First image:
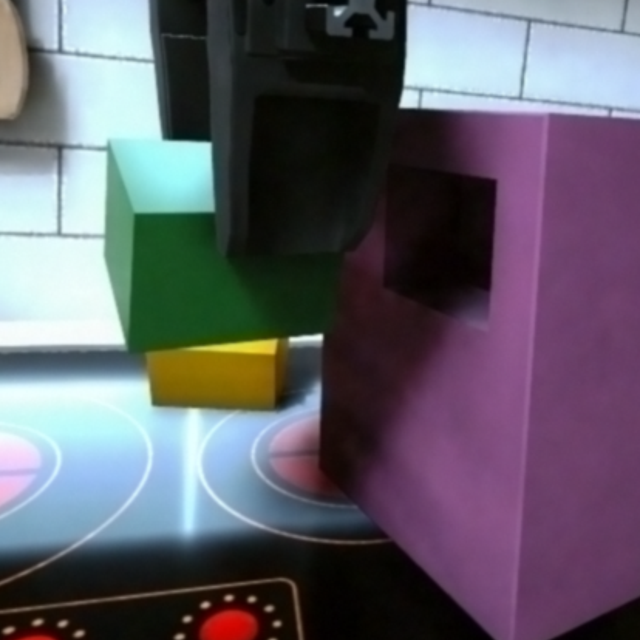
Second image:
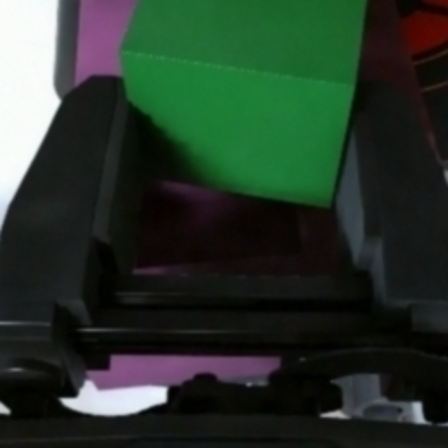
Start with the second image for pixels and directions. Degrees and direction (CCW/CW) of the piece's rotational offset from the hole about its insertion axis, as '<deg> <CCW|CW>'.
15 CW
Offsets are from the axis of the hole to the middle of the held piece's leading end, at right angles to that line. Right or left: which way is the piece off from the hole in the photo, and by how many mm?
Right, 9.5 mm
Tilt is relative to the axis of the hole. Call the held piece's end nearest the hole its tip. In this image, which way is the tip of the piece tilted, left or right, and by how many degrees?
Left, 4 degrees
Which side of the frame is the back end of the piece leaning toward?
Right
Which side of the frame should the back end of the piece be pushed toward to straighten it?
Left
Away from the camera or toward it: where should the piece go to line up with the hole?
Away from it
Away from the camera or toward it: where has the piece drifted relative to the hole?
Toward it
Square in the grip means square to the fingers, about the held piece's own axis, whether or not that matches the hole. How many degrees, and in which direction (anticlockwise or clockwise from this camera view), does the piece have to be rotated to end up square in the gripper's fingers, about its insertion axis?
10°, anticlockwise
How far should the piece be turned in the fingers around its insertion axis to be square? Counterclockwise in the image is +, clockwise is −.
10°
